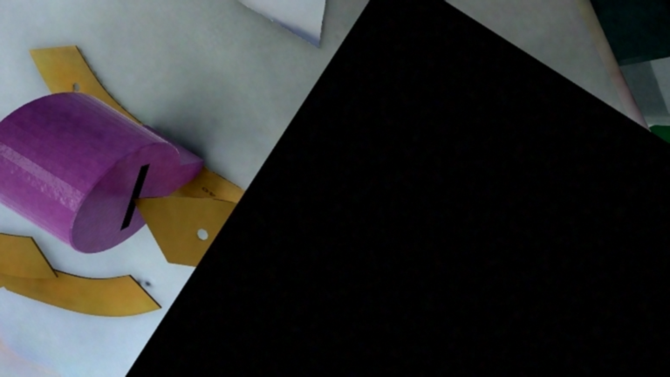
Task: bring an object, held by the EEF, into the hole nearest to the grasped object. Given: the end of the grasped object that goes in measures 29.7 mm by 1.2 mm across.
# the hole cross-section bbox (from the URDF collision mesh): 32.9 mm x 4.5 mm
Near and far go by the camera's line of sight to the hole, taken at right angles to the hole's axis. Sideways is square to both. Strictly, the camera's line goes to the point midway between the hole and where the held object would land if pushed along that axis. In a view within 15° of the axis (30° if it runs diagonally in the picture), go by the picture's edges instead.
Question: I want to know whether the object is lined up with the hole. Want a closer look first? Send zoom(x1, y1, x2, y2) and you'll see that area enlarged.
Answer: zoom(90, 130, 240, 280)
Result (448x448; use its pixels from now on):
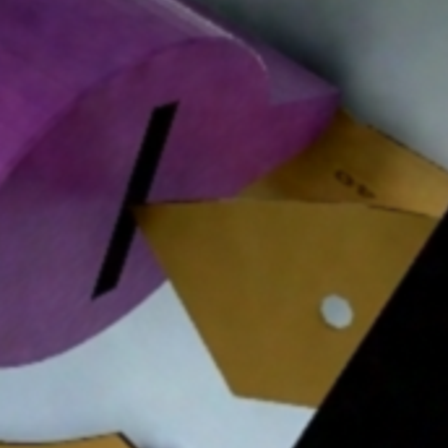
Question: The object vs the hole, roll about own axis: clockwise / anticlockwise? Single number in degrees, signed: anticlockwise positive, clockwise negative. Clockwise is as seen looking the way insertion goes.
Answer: -8
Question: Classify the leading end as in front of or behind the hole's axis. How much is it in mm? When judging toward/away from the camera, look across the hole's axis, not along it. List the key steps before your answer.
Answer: Leading end at [130, 204], hole at [133, 203]
Gap along the axis ≈ 1.7 mm
Pushed straight in, it lands at [120, 197]
Its miss has a component of 14.6 px toward the viewer
Scale that way ≈ 3.77 px/mm
Offset = 14.6 / 3.77 = 3.9 mm
Final answer: in front, 3.9 mm
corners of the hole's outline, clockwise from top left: [153, 108], [179, 100], [116, 287], [90, 300]
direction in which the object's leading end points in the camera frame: [-0.84, -0.54, -0.01]
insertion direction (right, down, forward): [-0.85, -0.53, 0.00]
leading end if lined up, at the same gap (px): [144, 210]
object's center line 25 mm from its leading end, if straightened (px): [292, 304]
